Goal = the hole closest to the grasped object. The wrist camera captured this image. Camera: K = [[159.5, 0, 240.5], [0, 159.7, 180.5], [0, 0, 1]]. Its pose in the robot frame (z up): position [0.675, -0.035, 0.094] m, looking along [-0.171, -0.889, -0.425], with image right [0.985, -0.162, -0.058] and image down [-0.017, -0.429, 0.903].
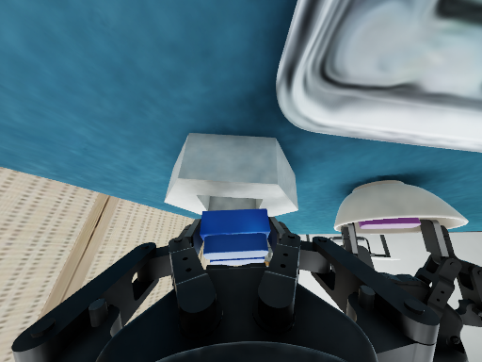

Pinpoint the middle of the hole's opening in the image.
[230, 206]
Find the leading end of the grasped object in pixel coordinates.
[235, 222]
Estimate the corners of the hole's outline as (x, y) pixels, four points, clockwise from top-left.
[195, 194], [263, 198], [256, 215], [207, 212]
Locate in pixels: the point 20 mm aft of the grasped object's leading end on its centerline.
[236, 241]
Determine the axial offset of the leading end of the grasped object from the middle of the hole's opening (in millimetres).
16.9
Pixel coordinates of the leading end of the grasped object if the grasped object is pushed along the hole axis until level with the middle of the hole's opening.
[236, 207]
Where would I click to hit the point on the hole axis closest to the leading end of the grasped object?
[229, 221]
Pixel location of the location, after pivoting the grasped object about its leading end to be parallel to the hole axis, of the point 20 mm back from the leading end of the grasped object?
[234, 242]
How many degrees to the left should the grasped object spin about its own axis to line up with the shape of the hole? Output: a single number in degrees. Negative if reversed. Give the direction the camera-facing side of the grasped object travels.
-0.9
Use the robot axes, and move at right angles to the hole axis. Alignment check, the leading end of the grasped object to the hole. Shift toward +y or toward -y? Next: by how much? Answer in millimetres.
Hard to tell from this view: somewhere between 1.0 mm -y and 13.0 mm +y. I'd look again from closer, or from another side.
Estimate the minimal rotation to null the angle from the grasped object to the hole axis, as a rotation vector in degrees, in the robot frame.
[11, -8, 0]
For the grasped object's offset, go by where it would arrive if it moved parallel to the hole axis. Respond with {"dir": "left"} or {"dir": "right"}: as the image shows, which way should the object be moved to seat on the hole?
{"dir": "left"}
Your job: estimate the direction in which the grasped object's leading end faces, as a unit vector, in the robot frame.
[-0.13, -0.18, -0.97]
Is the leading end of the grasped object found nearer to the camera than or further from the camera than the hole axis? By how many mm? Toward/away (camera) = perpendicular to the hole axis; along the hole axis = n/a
Unclear from this view: somewhere between 3.0 mm nearer and 14.0 mm further. A closer look or another angle would help.
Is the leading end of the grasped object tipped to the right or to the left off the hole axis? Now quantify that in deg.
5.1 degrees left
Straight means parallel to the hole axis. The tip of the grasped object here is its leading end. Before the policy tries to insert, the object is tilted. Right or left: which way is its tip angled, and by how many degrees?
Left, 5.1 degrees
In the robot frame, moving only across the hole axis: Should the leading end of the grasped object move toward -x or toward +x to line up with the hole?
-x
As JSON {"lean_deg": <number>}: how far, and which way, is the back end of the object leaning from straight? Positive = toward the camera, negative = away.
{"lean_deg": 12.1}
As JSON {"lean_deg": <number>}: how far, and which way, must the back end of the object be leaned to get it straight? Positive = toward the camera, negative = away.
{"lean_deg": -12.1}
